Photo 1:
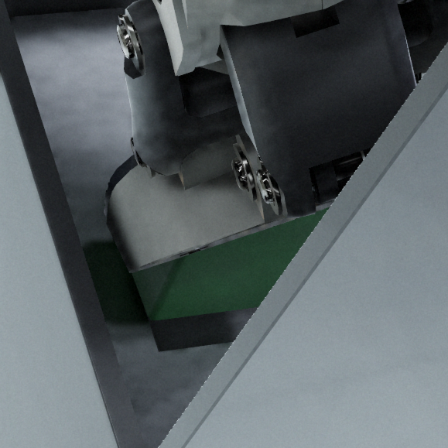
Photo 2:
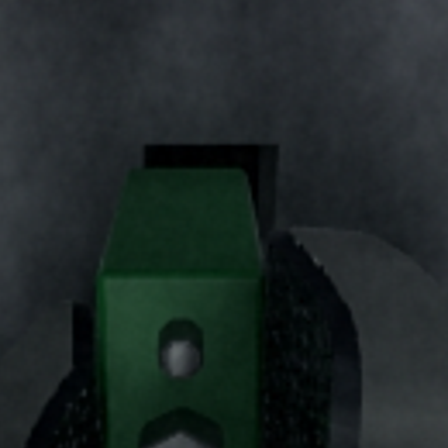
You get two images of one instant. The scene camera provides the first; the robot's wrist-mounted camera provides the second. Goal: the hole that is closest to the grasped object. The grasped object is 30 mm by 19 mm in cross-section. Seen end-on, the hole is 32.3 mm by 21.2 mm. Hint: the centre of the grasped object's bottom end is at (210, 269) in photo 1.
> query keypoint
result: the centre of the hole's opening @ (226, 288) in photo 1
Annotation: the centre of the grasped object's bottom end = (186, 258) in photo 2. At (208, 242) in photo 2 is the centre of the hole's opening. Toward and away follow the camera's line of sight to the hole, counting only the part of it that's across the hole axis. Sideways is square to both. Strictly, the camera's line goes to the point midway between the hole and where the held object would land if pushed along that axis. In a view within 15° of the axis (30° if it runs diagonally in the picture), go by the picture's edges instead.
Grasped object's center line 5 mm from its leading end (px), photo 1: (218, 253)
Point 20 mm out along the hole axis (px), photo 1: (259, 228)
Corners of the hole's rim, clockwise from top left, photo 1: (123, 246), (293, 226), (329, 329), (157, 352)
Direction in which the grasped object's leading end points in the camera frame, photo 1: [-0.32, 0.55, 0.77]
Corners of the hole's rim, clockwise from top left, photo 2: (142, 143), (279, 143), (269, 333), (143, 333)
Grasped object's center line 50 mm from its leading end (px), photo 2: (181, 395)
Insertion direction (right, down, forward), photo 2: [-0.03, -0.42, 0.91]
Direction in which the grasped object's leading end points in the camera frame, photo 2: [0.02, -0.40, 0.92]
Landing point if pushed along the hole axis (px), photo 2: (186, 256)
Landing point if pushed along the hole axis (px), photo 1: (208, 272)
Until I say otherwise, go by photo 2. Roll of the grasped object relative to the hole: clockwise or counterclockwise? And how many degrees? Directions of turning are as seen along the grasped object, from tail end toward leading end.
Counterclockwise, 1.0°
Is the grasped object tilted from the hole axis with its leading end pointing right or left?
Right
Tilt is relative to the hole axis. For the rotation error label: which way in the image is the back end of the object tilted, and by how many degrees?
Left, 2.8°
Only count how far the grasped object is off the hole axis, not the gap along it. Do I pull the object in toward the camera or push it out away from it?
Pull it in toward the camera, 1.7 mm.
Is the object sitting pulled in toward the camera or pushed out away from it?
Pushed out away from the camera, 1.7 mm.
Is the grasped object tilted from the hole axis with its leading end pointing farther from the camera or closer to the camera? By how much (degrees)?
Farther, 2.0°
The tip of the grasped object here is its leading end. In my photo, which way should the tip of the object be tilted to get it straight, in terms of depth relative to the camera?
Toward the camera
